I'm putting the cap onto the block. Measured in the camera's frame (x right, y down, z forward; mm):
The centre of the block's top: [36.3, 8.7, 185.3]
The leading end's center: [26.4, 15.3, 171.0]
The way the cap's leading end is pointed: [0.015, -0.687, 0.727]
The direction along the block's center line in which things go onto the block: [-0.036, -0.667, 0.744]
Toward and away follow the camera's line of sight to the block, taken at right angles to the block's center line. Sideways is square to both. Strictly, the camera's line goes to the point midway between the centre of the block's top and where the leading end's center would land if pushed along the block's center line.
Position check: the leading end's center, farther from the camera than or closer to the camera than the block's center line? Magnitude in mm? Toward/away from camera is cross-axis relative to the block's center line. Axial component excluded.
Closer, 7 mm
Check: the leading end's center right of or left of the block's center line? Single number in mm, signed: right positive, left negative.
-9
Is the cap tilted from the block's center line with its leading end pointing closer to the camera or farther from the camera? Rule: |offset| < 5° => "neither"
neither
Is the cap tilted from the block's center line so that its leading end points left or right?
Right
